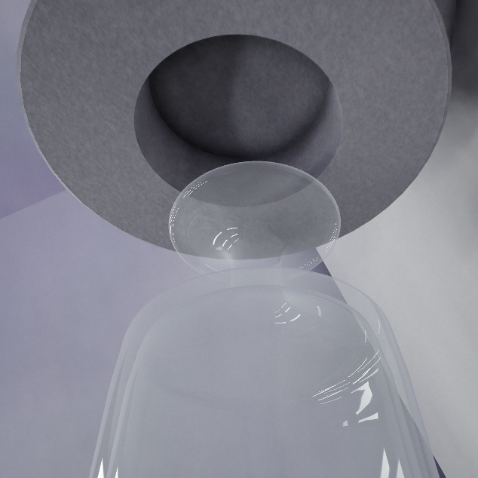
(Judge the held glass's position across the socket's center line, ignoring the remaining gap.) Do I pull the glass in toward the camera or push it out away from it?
Pull it in toward the camera, 32.2 mm.
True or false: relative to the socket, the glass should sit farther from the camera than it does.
False
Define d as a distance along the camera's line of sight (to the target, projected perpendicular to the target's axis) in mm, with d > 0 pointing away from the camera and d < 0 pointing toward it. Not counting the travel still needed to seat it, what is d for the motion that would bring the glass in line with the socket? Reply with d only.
-32.2
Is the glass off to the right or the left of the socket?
It's off to the right.
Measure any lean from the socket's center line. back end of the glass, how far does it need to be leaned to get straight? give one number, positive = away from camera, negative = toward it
+2.3°
